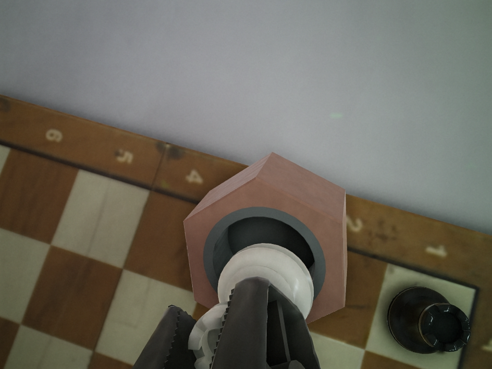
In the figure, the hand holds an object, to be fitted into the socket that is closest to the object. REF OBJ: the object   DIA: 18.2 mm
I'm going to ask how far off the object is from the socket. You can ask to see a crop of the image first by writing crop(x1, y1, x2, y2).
crop(190, 80, 460, 350)
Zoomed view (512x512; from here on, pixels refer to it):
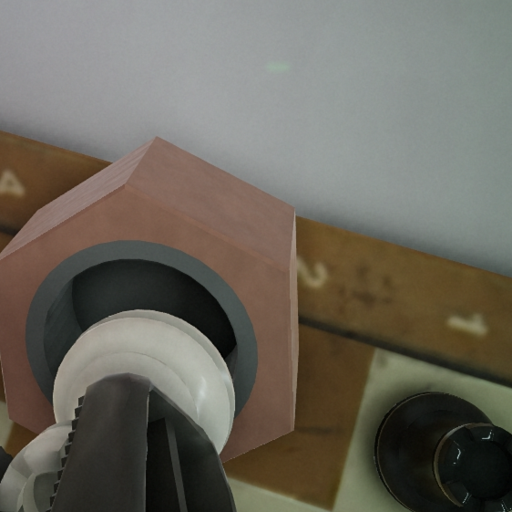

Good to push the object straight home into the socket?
Not yet. Tilt the object's back end 7.3° right and 7.8° away from the camera, pivoting on its leading end. Shift the object 0.0027 m left and 0.0025 m away from the camera. Then guide it straight in.
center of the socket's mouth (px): (138, 350)
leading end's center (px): (148, 393)
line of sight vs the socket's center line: 30.2°
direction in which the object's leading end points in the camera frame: [0.30, -0.15, 0.94]
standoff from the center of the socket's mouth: 0.0117 m
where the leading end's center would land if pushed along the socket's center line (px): (166, 341)
